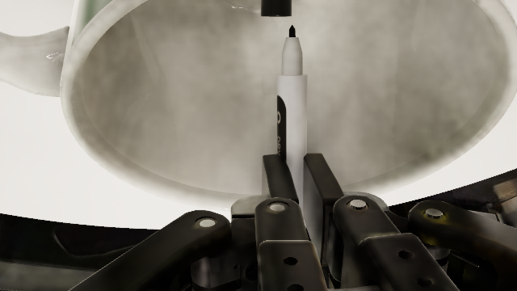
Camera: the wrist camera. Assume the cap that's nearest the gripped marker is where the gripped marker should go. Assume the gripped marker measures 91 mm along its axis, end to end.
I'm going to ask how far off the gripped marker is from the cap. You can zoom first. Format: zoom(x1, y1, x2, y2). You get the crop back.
zoom(230, 0, 350, 120)
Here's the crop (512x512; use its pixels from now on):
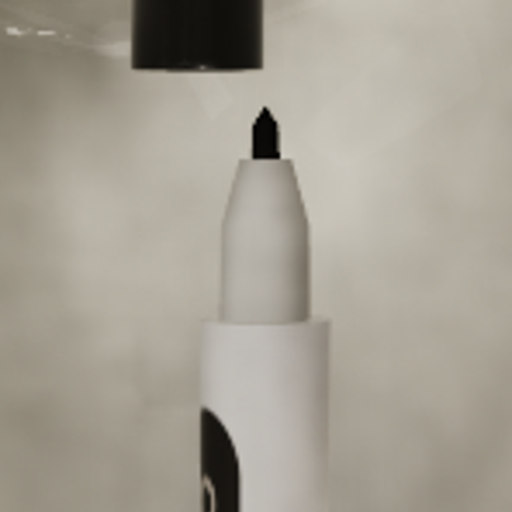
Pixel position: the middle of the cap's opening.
(197, 71)
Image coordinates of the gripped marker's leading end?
(265, 104)
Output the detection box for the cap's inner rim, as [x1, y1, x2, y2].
[148, 70, 245, 71]
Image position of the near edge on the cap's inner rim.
(196, 70)
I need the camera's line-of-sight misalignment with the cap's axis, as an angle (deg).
89°
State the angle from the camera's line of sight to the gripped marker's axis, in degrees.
89°
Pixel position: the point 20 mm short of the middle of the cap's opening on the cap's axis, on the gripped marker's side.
(195, 334)
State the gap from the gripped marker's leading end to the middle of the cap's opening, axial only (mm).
2.5 mm
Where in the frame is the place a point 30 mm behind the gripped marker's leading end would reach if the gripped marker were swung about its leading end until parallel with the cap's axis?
(260, 498)
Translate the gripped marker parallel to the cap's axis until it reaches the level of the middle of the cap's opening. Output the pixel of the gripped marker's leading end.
(265, 70)
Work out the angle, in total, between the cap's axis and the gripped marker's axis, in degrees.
1°
